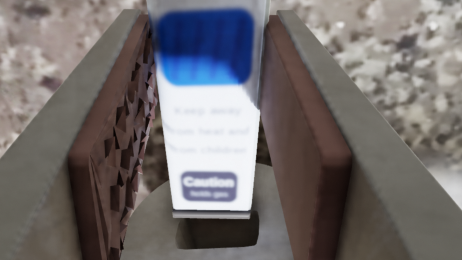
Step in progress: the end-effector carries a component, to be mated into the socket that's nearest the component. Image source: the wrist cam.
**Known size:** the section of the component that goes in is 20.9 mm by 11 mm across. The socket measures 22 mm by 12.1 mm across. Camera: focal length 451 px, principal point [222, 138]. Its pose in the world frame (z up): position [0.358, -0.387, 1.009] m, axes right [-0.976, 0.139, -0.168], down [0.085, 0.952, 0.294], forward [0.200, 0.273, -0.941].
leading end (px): [211, 204]
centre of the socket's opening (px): [217, 229]
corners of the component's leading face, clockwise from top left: [175, 189], [248, 191], [250, 220], [172, 219]
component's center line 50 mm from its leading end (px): [214, 26]
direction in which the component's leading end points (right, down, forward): [-0.03, 0.79, 0.62]
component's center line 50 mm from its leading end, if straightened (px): [159, 30]

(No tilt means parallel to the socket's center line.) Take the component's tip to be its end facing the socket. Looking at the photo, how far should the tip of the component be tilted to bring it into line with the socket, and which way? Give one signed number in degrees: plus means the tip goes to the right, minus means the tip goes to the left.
12°

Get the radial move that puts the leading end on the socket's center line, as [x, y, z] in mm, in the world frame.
[-1.2, 1.8, 4.6]

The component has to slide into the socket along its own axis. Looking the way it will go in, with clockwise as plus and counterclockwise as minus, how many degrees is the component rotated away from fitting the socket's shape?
-6°

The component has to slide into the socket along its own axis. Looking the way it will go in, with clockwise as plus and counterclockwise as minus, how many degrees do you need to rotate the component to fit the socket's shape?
+6°

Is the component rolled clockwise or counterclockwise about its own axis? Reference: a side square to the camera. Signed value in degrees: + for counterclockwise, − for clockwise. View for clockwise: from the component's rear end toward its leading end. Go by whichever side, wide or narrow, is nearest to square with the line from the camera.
-1

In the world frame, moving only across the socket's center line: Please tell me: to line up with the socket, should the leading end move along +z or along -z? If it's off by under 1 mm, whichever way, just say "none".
+z

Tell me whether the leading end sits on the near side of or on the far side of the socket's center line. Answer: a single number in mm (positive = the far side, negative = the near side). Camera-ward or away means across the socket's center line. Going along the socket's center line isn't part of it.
+5.1

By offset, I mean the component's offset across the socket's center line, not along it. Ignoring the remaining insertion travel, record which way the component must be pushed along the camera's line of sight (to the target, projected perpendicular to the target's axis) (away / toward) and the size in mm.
Toward, 5.1 mm

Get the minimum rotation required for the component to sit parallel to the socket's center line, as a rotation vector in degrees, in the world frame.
[-1, 5, 12]

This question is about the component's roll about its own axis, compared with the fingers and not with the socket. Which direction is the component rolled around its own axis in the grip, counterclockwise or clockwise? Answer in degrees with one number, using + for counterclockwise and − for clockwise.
-2

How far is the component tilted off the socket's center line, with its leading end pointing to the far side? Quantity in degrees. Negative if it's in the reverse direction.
+3

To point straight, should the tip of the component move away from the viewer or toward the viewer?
toward
